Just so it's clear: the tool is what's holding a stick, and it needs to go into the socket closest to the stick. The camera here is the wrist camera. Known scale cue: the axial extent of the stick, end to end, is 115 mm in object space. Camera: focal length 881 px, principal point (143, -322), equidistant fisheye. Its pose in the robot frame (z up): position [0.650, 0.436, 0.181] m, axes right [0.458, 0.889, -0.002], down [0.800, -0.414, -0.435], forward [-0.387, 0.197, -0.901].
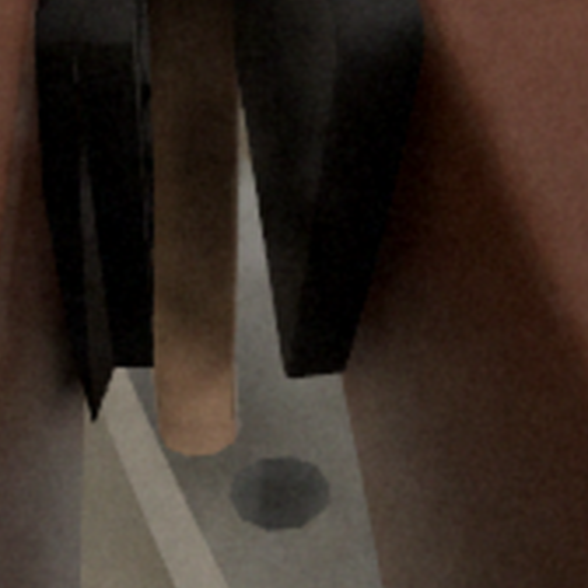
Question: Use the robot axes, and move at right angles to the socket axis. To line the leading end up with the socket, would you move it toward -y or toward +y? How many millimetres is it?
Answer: +y, 5.6 mm

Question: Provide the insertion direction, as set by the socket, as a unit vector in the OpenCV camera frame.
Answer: [0.03, 1.00, 0.07]

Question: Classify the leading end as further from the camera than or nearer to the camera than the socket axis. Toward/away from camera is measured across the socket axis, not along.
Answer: Further

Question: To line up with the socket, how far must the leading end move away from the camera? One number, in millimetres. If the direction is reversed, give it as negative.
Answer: -3.2

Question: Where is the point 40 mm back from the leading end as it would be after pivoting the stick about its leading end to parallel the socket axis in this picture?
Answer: (199, 78)

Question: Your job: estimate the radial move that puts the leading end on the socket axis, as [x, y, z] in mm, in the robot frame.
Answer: [5.0, 5.6, 3.7]

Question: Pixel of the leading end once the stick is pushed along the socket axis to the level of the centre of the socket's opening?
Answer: (198, 465)

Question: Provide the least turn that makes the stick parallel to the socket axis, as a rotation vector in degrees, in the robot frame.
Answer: [4, 9, 0]

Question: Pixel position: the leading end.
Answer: (198, 430)

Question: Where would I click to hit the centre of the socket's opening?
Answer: (280, 492)

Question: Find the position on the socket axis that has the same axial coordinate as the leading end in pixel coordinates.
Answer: (284, 458)

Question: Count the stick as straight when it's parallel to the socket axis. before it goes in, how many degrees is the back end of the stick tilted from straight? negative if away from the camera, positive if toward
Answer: -9°

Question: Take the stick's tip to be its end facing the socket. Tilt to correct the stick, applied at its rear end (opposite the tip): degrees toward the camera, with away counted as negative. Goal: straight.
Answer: 9°

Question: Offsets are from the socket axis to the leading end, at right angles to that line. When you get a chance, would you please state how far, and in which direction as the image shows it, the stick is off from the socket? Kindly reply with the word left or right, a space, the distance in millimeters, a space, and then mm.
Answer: left 7.7 mm

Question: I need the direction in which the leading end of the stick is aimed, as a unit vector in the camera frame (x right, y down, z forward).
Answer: [0.04, 0.99, -0.09]

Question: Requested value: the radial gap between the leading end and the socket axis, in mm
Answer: 8.3 mm
